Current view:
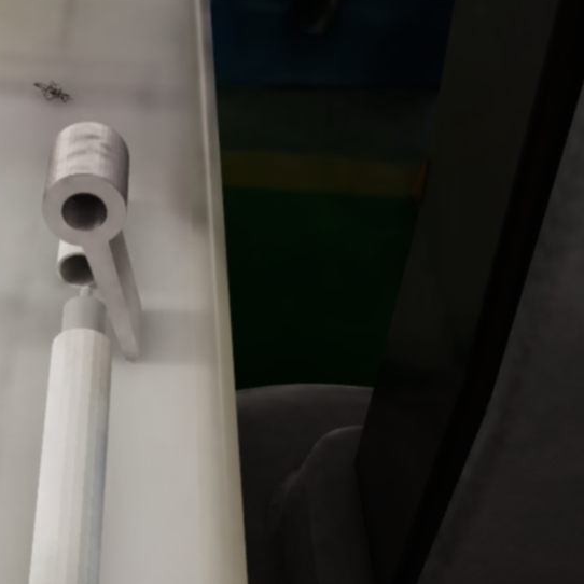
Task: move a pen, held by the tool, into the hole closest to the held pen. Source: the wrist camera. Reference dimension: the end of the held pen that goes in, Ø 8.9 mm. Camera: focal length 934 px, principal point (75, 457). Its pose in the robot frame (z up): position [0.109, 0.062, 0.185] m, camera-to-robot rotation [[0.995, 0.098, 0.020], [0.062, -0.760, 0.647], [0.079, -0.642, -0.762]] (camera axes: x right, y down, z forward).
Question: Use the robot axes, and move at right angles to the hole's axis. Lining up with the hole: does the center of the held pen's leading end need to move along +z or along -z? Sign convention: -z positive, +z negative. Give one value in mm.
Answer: -2.0
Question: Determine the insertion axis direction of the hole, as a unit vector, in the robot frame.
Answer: [0.00, 1.00, 0.00]
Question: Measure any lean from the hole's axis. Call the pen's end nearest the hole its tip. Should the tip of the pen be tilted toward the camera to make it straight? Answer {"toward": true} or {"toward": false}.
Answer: {"toward": false}
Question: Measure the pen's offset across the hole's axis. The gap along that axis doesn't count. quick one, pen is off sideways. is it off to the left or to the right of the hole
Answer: to the right
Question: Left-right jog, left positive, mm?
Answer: 2.0 mm
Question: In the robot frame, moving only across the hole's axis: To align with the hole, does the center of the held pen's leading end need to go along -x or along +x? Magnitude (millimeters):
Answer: -x, 2.0 mm
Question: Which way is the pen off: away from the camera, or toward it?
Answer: away
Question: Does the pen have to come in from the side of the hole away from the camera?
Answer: Yes
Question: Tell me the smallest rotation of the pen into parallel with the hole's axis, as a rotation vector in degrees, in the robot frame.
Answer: [-9, 0, -1]
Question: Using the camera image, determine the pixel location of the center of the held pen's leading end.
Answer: (86, 287)
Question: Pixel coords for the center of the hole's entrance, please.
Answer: (84, 212)
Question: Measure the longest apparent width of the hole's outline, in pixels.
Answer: 45 px
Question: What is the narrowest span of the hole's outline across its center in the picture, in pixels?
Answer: 38 px
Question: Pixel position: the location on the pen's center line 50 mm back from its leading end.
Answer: (71, 494)
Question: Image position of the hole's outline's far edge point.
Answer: (82, 231)
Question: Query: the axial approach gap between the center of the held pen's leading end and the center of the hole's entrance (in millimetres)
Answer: 23.6 mm
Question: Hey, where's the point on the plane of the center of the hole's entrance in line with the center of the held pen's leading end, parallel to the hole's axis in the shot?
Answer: (92, 220)
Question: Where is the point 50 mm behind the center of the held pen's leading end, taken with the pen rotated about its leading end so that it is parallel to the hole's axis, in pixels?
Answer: (71, 470)
